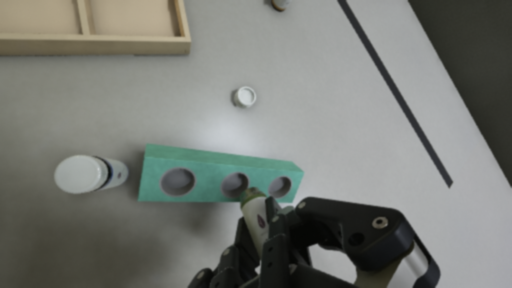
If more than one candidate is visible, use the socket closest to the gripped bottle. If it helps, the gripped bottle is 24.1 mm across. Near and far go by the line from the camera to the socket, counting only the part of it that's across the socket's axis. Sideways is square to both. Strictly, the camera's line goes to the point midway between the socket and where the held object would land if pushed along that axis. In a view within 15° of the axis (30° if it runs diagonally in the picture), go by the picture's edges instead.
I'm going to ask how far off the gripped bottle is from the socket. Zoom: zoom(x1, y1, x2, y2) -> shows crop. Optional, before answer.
zoom(210, 140, 320, 250)
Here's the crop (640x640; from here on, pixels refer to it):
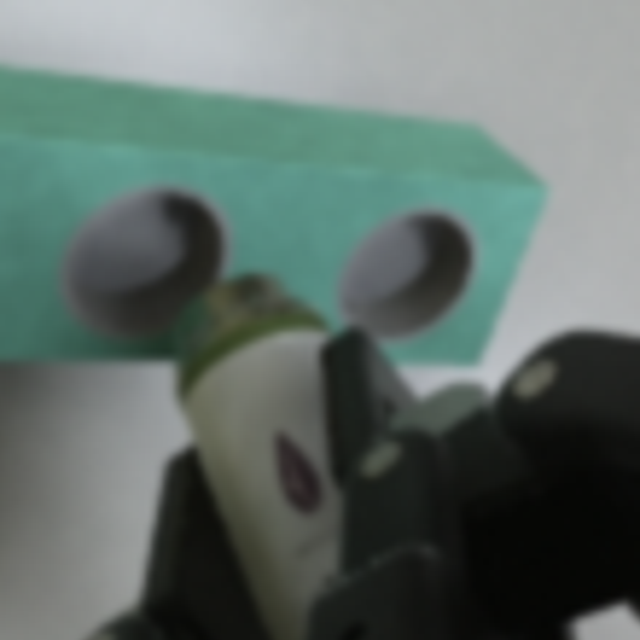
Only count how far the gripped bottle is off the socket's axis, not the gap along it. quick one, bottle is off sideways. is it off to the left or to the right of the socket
to the right
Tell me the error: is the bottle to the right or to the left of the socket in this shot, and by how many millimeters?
To the right, 7.2 millimeters
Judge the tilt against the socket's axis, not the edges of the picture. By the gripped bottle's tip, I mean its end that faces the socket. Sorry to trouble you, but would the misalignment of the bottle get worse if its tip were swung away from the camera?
No
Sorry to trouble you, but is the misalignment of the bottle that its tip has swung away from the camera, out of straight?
No
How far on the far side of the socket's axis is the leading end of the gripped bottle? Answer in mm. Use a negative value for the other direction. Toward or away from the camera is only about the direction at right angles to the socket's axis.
6.5
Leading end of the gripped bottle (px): (231, 313)
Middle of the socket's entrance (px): (148, 263)
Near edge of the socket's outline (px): (115, 206)
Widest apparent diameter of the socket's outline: 163 px
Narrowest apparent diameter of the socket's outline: 127 px
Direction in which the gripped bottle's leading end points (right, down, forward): [-0.38, -0.65, 0.66]
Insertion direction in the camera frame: [-0.38, -0.38, 0.84]
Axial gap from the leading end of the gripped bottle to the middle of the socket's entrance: 12.2 mm
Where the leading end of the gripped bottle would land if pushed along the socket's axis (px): (204, 267)
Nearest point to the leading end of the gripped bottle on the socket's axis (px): (173, 309)
